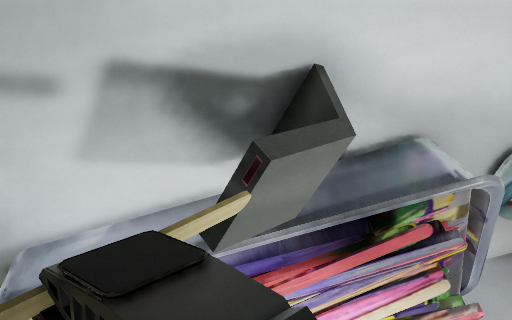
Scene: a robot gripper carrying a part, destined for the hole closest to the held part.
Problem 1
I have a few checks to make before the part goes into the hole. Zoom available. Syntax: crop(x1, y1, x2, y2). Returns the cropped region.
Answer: crop(170, 130, 330, 290)
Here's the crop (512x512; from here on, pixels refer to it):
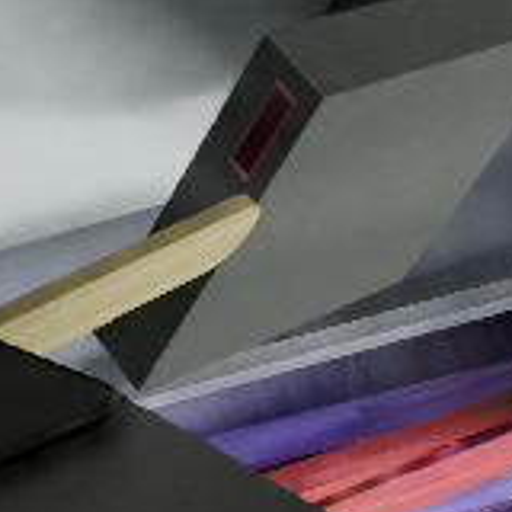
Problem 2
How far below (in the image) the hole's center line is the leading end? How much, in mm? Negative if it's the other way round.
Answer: 7.8
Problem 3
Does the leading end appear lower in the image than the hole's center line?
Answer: Yes
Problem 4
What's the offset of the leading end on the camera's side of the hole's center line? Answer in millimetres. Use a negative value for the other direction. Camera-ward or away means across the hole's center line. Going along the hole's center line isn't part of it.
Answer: 2.5
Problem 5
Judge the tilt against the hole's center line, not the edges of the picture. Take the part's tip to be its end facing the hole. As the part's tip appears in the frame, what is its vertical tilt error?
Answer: Tip tilted up
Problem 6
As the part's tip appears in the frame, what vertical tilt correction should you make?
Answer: Tip tilted down
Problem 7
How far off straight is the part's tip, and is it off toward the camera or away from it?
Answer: 2.3°, away from the camera
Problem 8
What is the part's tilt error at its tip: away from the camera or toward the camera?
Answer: The tip is off by 2.3° away from the camera.
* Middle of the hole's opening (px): x=261, y=131
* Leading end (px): x=246, y=221
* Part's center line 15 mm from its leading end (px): x=139, y=274
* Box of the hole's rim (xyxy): [232, 86, 291, 175]
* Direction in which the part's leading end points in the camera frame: [0.62, -0.26, 0.74]
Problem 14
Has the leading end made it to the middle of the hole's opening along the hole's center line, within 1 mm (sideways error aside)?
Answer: No
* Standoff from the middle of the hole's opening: 8.1 mm
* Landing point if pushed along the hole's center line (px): x=303, y=201
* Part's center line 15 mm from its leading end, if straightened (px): x=130, y=263
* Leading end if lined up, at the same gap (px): x=204, y=149
